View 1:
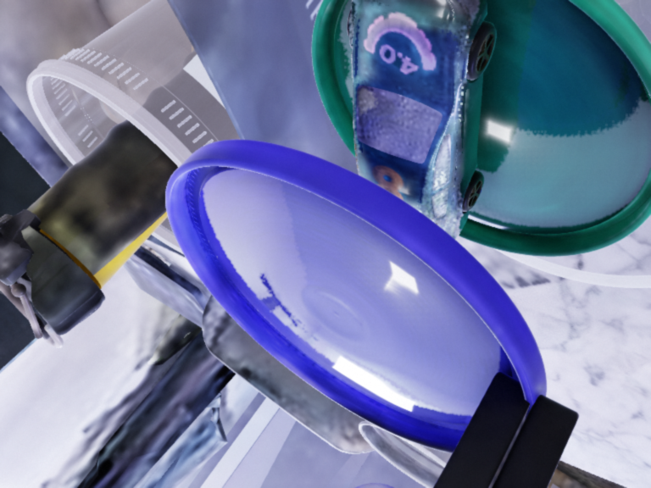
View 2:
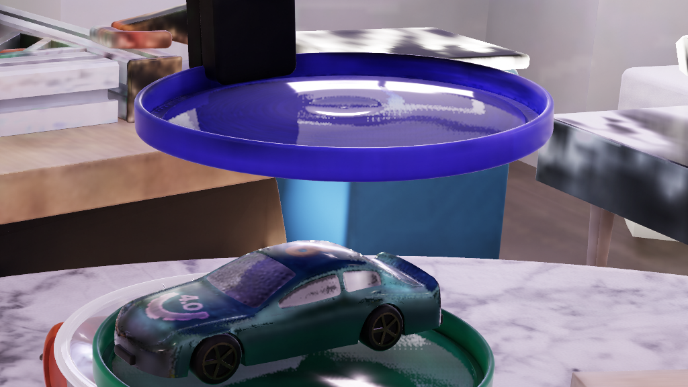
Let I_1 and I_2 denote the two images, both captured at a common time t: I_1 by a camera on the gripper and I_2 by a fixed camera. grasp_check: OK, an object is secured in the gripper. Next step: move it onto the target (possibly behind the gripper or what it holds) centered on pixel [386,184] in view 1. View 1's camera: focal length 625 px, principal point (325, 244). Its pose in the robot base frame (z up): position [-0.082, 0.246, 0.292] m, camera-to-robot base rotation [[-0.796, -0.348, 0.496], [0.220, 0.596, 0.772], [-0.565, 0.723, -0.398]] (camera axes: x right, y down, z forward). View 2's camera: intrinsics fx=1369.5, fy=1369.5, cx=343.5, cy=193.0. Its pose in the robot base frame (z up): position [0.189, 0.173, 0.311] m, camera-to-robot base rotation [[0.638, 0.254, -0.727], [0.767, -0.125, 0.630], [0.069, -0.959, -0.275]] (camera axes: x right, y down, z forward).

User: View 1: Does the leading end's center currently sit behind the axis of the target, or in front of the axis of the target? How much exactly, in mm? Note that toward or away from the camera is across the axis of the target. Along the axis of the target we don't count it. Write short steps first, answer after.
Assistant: View 1: leading end at (346, 299), target at (386, 184)
View 2: leading end at (343, 126), target at (313, 250)
Let g be the gap along the axis, d the offset away from view 1's camera, and s the offset to the right in view 1
s ≈ 8.1 mm
In view 1 it looks 24.3 mm out along the axis: 0.86 g + 0.52 d - 0.02 s = 24.3
In view 2 it looks 4.7 mm across the axis (right is positive): 0.98 d - 0.18 s = 4.7
Solving: g = 24.6 mm, d = 6.3 mm
Answer: Behind, 6.3 mm
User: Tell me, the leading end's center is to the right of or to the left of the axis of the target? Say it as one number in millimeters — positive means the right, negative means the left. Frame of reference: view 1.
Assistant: 8.1
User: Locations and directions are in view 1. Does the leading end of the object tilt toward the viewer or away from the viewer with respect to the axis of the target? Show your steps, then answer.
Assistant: Leading end at (346, 299)
10 mm back along its center line: (320, 335)
If it were straight, that would be at (319, 336)
The difference has a component of 0.9 px toward the viewer
At about 1.4 px/mm, that's 0.9 / 1.4 = 0.6 mm
Its tail end leans asin(0.6 / 10) = 3° that way, so its leading end points away from the viewer
Answer: Away
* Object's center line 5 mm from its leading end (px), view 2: (343, 103)
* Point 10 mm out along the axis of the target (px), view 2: (316, 204)
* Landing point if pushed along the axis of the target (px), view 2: (335, 238)
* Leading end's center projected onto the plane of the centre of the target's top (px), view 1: (406, 217)
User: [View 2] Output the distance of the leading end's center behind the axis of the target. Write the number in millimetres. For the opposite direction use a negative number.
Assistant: 9.1
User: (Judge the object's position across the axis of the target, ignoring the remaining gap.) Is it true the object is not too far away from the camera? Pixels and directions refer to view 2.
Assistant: No
